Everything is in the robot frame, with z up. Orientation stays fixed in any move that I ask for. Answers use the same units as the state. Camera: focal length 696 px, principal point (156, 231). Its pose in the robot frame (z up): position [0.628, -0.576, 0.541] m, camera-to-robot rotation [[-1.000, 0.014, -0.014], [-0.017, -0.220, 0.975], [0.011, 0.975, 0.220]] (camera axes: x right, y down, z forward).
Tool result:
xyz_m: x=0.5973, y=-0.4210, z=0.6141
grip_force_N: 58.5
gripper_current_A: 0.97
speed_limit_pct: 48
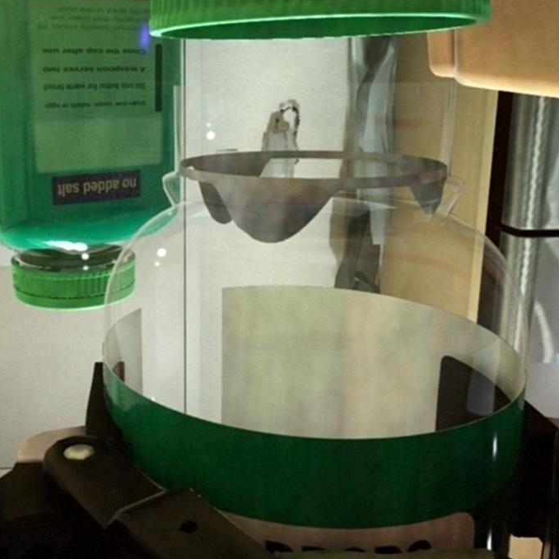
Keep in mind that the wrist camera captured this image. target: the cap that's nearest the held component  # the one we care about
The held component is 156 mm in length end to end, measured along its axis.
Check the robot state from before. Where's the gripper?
x=0.5973, y=-0.4210, z=0.6141
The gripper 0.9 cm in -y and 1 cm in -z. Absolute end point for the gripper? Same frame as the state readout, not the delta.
x=0.5973, y=-0.4300, z=0.6041
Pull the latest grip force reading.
58.5 N
